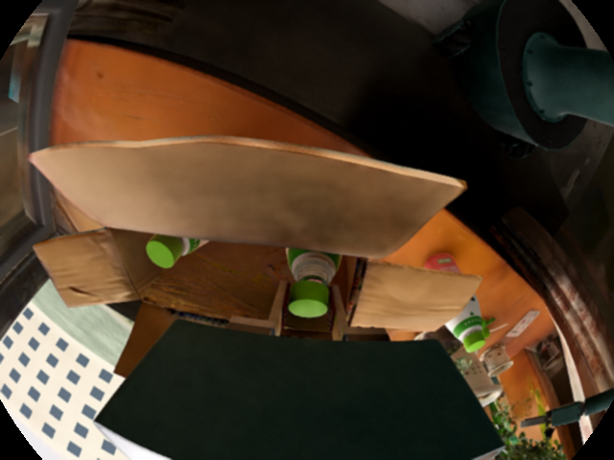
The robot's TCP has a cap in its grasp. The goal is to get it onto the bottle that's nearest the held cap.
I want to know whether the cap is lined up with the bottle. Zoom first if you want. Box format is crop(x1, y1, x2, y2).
crop(260, 250, 360, 350)
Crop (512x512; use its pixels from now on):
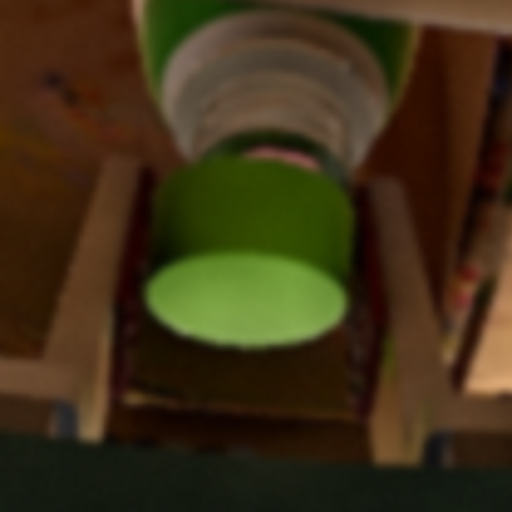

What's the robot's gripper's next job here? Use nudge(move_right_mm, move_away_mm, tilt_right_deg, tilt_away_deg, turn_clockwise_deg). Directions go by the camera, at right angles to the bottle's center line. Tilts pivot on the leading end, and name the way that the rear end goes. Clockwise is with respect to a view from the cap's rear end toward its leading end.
nudge(2.7, -0.3, 0, -11, 0)

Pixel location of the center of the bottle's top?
[270, 187]

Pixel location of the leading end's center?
[251, 212]

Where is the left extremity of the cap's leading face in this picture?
[150, 206]

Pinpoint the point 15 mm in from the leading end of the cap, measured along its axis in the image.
[246, 296]

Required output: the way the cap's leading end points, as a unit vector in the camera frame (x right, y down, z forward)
[0.05, -0.68, 0.73]

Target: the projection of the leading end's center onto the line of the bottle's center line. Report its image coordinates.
[268, 212]

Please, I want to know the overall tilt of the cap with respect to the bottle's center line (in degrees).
11°
